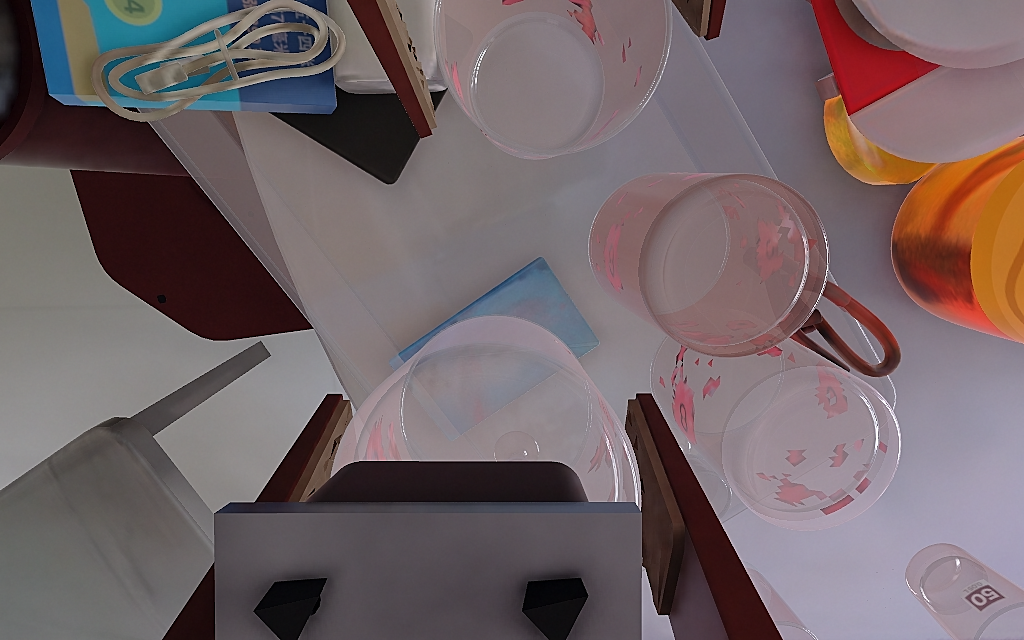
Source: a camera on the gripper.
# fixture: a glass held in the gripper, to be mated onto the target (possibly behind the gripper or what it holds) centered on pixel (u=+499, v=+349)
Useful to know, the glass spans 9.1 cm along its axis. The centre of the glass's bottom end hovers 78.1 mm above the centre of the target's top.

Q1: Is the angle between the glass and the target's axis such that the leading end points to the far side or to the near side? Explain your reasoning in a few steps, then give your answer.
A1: Leading end at (495, 411)
50 mm back along its center line: (491, 448)
If it were straight, that would be at (493, 485)
The difference has a component of 34.7 px to the near side
At about 3.54 px/mm, that's 34.7 / 3.54 = 9.8 mm
Its back end leans asin(9.8 / 50) = 11° that way, so its leading end points to the far side
Final answer: far side
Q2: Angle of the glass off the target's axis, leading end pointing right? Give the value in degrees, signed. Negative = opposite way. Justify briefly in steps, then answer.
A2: Leading end at (495, 411)
50 mm back along its center line: (491, 448)
If it were straight, that would be at (493, 485)
The difference has a component of 2.3 px left
At about 3.87 px/mm, that's 2.3 / 3.87 = 0.6 mm
Its back end leans asin(0.6 / 50) = 1° that way, so its leading end points right
Final answer: 1
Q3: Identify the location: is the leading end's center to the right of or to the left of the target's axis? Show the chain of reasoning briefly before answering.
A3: Leading end at (495, 411), target at (499, 349)
Gap along the axis ≈ 78.1 mm
Pushed straight on, it lands at (497, 349)
Its miss has a component of 1.8 px left
Scale that way ≈ 2.04 px/mm
Offset = 1.8 / 2.04 = 0.9 mm
Final answer: left
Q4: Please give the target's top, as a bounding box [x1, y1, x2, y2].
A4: [396, 254, 602, 436]
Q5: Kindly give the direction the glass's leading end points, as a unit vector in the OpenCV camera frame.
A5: [-0.01, -0.02, 1.00]
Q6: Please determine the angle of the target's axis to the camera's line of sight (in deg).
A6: 16°
